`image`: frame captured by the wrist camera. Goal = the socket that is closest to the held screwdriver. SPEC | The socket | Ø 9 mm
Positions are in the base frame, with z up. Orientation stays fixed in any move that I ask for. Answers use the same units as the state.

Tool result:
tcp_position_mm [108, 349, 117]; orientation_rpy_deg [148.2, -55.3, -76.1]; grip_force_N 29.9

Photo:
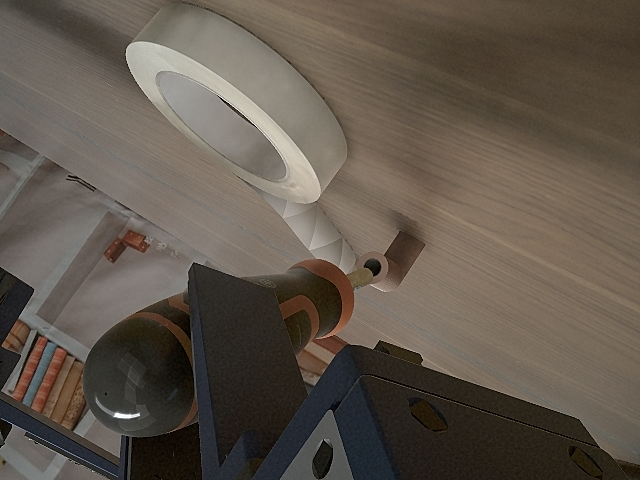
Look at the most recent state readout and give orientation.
[148.2, -55.3, -76.1]

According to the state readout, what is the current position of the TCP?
[108, 349, 117]

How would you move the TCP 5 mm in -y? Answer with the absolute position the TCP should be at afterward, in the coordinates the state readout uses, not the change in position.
[108, 344, 117]
